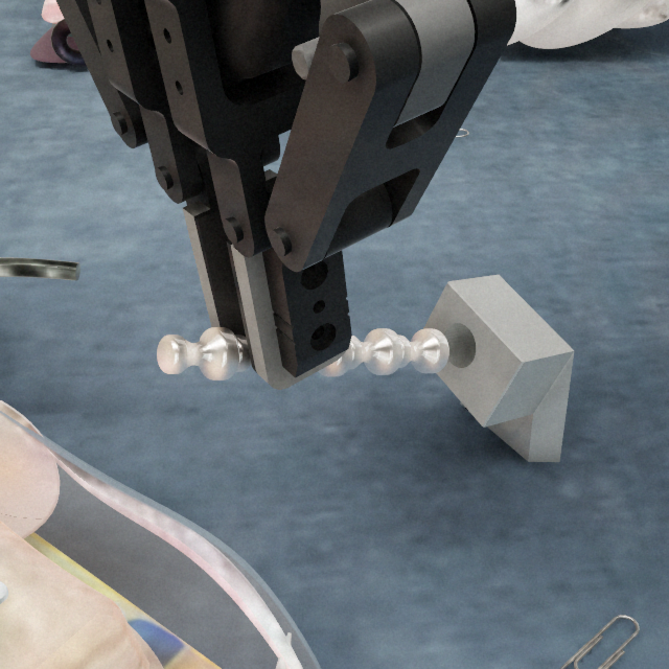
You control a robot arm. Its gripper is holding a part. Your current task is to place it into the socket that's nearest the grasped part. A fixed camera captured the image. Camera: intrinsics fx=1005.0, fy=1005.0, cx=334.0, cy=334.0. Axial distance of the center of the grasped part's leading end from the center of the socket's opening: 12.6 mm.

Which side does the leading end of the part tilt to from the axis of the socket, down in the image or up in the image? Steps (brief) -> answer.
Leading end at x=435, y=351
50 mm back along its center line: x=278, y=353
If it were straight, that would be at x=279, y=381
The difference has a component of 27.8 px up in the image
At about 4.37 px/mm, that's 27.8 / 4.37 = 6.4 mm
Its rear end leans asin(6.4 / 50) = 7° that way, so its leading end points down in the image
So: down
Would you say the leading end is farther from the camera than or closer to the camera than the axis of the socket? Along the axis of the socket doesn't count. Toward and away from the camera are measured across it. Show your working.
Leading end at x=435, y=351, socket at x=459, y=345
Gap along the axis ≈ 12.6 mm
Pushed straight in, it lands at x=468, y=344
Its miss has a component of 9.5 px closer to the camera
Scale that way ≈ 2.66 px/mm
Offset = 9.5 / 2.66 = 3.6 mm
So: closer
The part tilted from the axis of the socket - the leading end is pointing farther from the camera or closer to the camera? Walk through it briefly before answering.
Leading end at x=435, y=351
50 mm back along its center line: x=278, y=353
If it were straight, that would be at x=279, y=381
The difference has a component of 3.4 px closer to the camera
At about 2.5 px/mm, that's 3.4 / 2.5 = 1.4 mm
Its rear end leans asin(1.4 / 50) = 2° that way, so its leading end points farther from the camera
So: farther
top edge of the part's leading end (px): x=432, y=329
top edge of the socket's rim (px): x=454, y=323
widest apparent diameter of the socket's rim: 45 px
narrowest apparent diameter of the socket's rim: 32 px
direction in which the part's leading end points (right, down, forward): [0.78, 0.00, 0.63]
